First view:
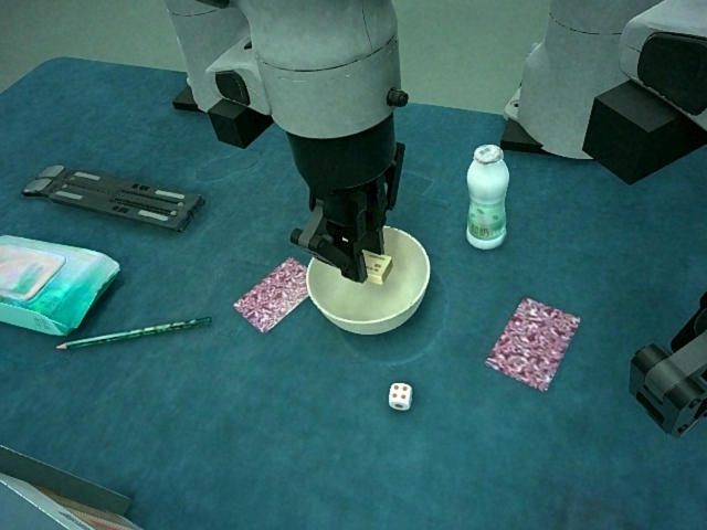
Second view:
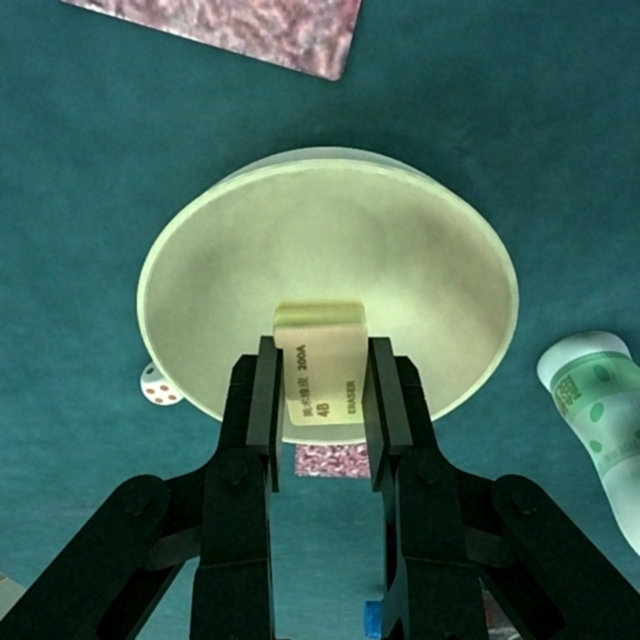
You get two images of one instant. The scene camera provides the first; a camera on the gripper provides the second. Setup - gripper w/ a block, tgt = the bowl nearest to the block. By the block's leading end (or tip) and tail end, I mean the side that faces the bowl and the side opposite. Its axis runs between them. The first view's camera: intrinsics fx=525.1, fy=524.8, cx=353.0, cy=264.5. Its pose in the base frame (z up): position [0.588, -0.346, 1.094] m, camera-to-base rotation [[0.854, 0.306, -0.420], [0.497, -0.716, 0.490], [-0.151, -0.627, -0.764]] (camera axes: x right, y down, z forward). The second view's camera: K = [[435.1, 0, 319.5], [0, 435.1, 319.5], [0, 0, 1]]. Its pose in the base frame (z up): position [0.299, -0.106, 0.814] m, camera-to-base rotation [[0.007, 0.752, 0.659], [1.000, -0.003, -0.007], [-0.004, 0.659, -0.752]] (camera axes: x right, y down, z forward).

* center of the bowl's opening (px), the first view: (367, 270)
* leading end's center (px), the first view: (367, 270)
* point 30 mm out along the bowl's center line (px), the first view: (362, 249)
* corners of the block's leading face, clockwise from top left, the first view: (353, 254), (394, 265), (383, 286), (341, 274)
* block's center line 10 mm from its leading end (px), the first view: (366, 263)
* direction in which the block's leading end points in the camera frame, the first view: [0.16, 0.64, 0.75]
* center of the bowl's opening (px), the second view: (326, 342)
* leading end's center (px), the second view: (324, 350)
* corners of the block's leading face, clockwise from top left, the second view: (274, 299), (363, 293), (365, 393), (292, 397)
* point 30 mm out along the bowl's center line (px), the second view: (327, 422)
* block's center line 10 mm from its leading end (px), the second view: (324, 374)
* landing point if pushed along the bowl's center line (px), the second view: (324, 345)
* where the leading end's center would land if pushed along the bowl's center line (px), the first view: (367, 271)
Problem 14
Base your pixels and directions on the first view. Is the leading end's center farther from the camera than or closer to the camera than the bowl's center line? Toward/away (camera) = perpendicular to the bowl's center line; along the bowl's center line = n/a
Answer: closer
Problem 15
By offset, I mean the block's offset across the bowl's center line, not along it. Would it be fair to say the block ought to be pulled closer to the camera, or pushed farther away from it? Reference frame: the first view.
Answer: pushed
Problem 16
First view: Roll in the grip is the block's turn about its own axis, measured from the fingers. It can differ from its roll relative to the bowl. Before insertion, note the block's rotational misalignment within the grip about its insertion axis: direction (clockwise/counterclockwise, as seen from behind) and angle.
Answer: Counterclockwise, 6°
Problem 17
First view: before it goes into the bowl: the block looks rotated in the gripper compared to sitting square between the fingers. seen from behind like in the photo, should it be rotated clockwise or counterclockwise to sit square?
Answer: clockwise
